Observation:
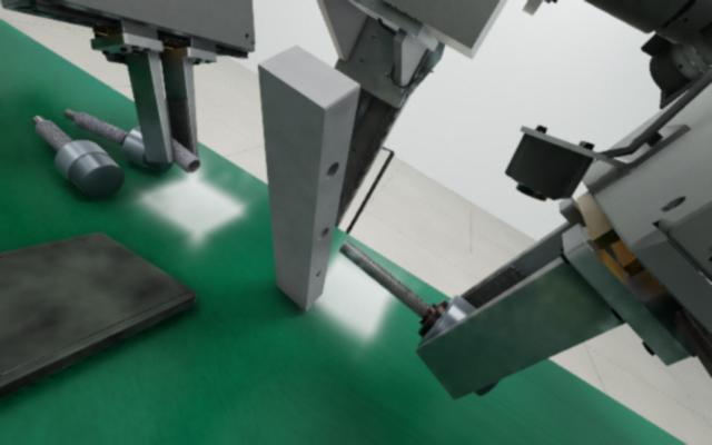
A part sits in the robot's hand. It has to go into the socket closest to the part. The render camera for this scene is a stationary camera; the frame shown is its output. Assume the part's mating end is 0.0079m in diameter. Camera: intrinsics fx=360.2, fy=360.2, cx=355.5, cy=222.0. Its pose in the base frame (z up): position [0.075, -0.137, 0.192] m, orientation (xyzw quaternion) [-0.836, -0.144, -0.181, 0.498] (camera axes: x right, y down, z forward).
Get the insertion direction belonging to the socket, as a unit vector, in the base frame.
[-0.90, 0.44, 0.00]

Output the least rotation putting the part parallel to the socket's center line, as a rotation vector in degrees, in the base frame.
[0, 0, 1]

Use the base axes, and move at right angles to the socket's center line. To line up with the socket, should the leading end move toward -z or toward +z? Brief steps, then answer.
Move toward the bottom of the picture ≈ 1.7 mm, along [-0.23, -0.47, -0.85]
Move away from the viewer ≈ 6.8 mm, along [0.38, 0.76, -0.52]
z: 1.7 × -0.85 + 6.8 × -0.52 = -5.0 mm
So: -z

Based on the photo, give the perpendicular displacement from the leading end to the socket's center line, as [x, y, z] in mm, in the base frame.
[2.2, 4.4, -5.0]

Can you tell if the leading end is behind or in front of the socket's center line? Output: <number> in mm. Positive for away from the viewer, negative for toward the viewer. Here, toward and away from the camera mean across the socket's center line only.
-6.8

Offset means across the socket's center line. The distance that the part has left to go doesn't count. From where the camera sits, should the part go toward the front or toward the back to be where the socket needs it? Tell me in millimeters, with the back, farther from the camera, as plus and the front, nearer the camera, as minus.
+6.8 mm

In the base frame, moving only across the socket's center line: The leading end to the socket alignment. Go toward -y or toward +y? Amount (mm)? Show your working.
Move toward the bottom of the picture ≈ 1.7 mm, along [-0.23, -0.47, -0.85]
Move away from the viewer ≈ 6.8 mm, along [0.38, 0.76, -0.52]
y: 1.7 × -0.47 + 6.8 × 0.76 = 4.4 mm
So: 4.4 mm +y

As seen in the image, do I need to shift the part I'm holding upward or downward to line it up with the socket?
downward

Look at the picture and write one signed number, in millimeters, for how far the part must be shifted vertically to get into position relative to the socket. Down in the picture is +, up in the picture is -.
+1.7 mm

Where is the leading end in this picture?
(344, 246)

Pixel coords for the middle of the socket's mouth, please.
(323, 234)

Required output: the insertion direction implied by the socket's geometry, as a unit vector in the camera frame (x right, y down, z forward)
[-0.77, -0.58, 0.25]

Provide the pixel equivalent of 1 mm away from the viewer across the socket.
0.6

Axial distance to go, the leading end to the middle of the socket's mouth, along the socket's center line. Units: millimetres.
15.0 mm

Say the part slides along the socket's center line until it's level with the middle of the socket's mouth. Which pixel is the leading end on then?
(322, 229)
